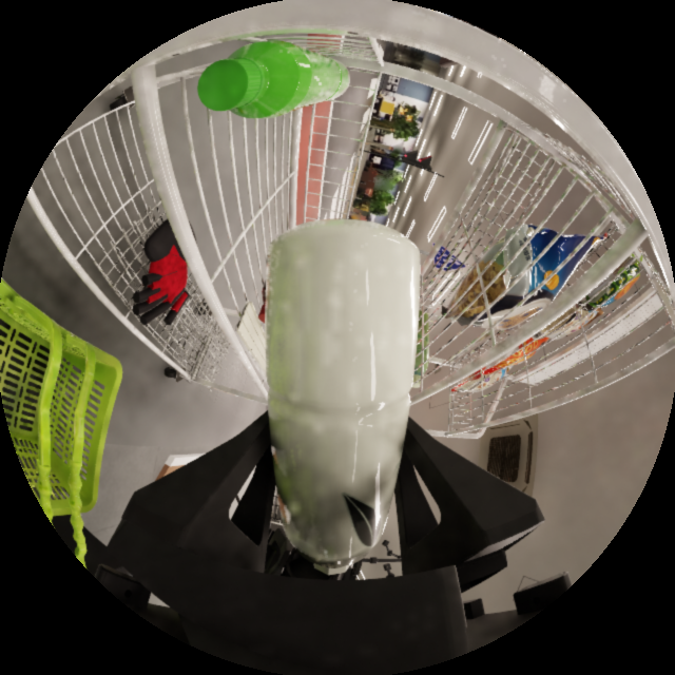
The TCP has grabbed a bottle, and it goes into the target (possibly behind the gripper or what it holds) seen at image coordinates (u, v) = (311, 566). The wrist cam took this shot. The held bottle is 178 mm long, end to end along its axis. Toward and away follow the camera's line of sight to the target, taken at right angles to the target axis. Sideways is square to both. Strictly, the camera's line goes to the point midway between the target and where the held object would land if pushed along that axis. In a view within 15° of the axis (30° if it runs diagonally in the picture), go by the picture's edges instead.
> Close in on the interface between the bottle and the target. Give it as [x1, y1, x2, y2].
[220, 450, 420, 650]
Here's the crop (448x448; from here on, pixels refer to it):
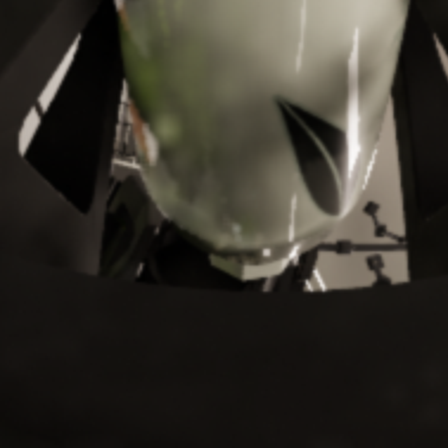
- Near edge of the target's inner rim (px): (182, 295)
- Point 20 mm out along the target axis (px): (219, 233)
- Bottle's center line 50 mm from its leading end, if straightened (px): (303, 153)
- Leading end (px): (250, 244)
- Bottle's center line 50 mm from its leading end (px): (254, 149)
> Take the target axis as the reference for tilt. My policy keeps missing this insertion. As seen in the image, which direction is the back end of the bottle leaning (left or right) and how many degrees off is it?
Left, 12 degrees
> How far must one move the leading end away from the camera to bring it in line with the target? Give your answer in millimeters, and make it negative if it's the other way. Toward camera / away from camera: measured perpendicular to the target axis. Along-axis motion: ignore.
-9.5
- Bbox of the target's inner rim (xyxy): [154, 223, 253, 301]
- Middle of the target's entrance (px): (204, 261)
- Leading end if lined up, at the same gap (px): (208, 254)
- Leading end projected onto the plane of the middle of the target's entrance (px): (246, 251)
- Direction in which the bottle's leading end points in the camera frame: [-0.03, 0.99, 0.13]
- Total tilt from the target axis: 13 deg
